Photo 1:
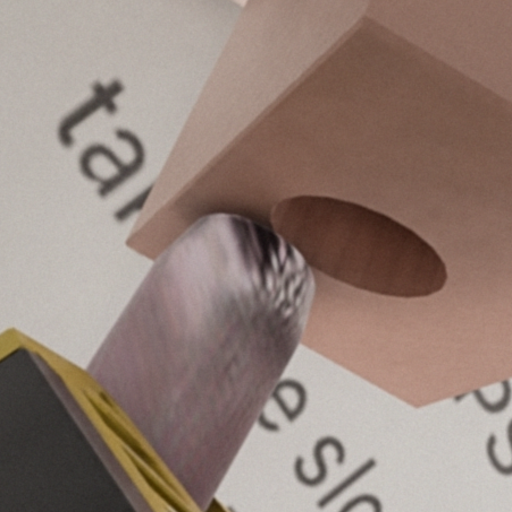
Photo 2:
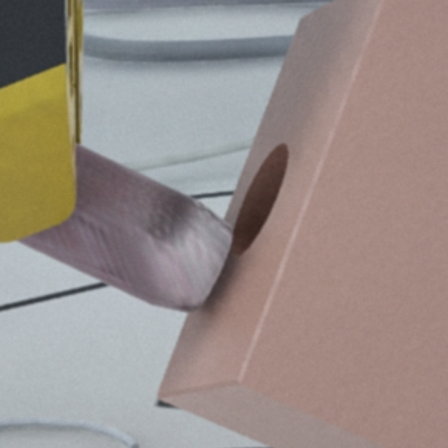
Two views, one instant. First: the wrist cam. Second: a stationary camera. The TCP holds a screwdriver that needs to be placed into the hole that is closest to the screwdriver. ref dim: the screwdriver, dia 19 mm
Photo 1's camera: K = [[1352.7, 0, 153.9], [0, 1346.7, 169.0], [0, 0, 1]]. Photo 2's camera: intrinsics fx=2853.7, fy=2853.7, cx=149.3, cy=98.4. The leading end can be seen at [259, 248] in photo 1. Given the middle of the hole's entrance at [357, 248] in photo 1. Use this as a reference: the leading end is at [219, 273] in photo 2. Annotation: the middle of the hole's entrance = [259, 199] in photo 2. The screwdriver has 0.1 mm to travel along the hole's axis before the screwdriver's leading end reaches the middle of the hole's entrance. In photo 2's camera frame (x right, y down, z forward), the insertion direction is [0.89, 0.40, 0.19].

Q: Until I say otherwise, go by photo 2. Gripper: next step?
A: Tilt the screwdriver's back end 7° towards the camera, pivoting on its leading end. Move the screwdriver 14.0 mm up in the image and 4.1 mm towards the camera. Then slide it straight in.
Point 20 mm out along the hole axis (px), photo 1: [290, 408]
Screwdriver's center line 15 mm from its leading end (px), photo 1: [199, 348]
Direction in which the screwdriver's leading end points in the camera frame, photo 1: [0.49, -0.73, 0.47]
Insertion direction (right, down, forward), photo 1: [0.41, -0.81, 0.42]
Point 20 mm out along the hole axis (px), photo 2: [152, 151]
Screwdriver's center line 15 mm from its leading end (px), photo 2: [139, 235]
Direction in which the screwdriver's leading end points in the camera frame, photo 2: [0.90, 0.43, 0.07]
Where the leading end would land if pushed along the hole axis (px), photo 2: [220, 274]
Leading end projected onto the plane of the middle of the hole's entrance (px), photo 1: [260, 247]
